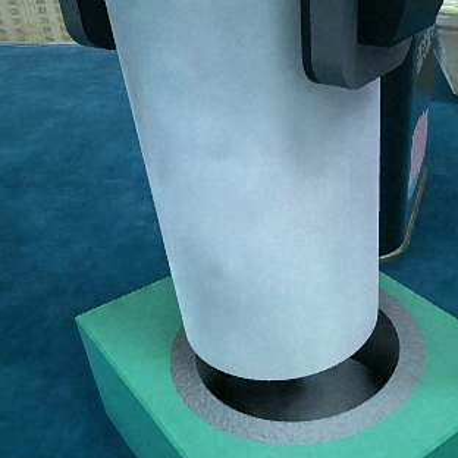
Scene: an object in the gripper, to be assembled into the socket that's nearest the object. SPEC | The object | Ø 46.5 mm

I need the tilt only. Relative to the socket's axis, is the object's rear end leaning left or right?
Left
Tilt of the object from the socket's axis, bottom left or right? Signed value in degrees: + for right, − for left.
2
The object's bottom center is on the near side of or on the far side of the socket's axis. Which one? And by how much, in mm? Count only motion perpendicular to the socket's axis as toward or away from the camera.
5.6 mm to the far side
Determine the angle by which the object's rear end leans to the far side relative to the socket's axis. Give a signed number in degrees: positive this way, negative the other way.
-1
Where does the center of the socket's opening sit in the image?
(297, 344)
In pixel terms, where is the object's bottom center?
(281, 309)
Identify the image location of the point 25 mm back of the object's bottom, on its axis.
(271, 221)
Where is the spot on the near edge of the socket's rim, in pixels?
(303, 422)
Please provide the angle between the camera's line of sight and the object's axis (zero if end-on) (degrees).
50
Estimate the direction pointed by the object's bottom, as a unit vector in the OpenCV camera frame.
[0.07, 0.79, 0.61]
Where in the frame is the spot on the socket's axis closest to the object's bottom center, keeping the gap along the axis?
(296, 323)
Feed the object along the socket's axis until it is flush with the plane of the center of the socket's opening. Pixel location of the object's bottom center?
(282, 329)
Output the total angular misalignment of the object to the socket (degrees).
2
